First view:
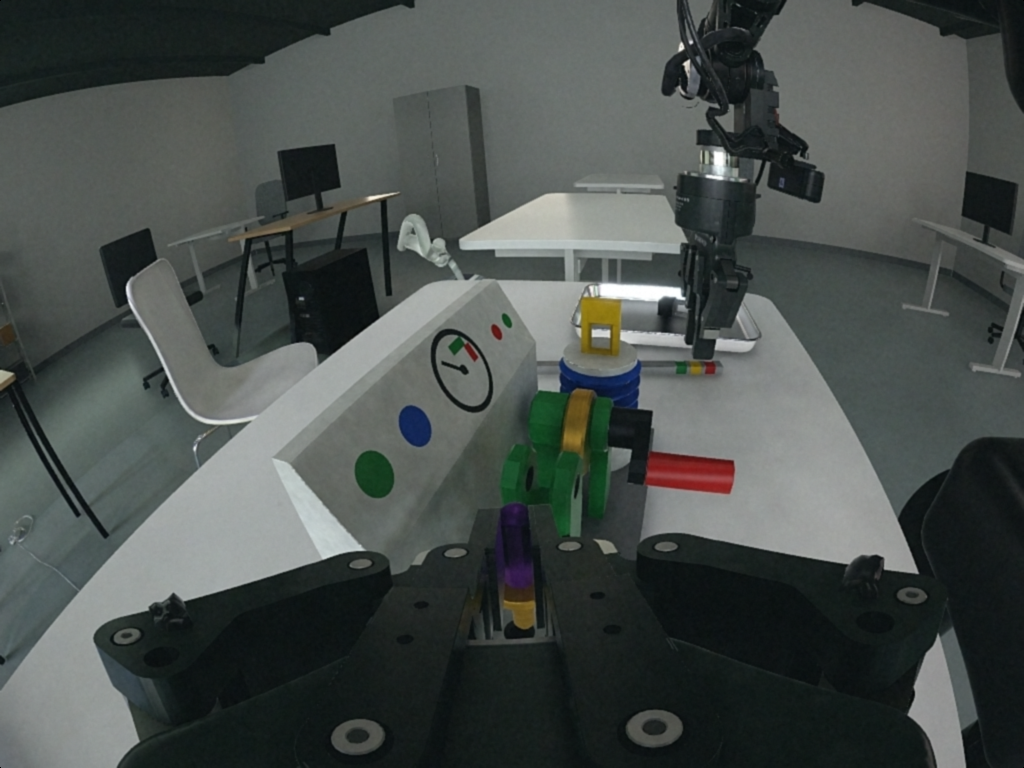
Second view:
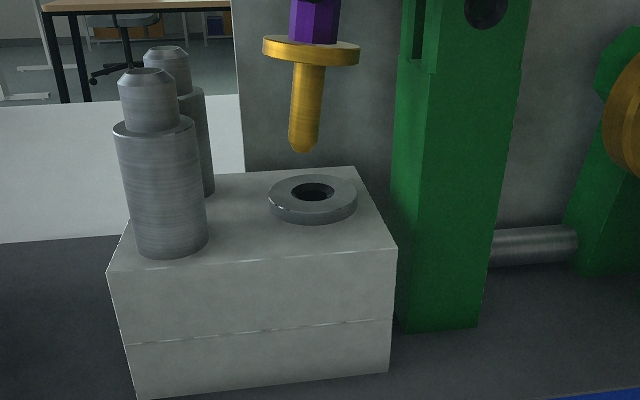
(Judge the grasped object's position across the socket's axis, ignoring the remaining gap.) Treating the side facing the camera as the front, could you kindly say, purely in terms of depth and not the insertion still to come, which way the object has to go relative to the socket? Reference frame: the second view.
Toward the back

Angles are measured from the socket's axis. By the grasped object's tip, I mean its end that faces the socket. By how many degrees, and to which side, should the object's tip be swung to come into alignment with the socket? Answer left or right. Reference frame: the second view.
6.8 degrees, right

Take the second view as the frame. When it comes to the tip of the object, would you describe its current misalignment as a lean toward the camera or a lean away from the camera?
Toward

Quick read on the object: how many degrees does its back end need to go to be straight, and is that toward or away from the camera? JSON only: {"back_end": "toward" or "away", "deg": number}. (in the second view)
{"back_end": "toward", "deg": 3.3}

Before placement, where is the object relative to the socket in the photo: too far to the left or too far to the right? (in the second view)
It's too far to the left.

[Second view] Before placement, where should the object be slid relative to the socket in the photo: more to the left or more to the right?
It should be slid more to the right.

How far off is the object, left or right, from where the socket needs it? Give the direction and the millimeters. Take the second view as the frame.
2.8 mm left
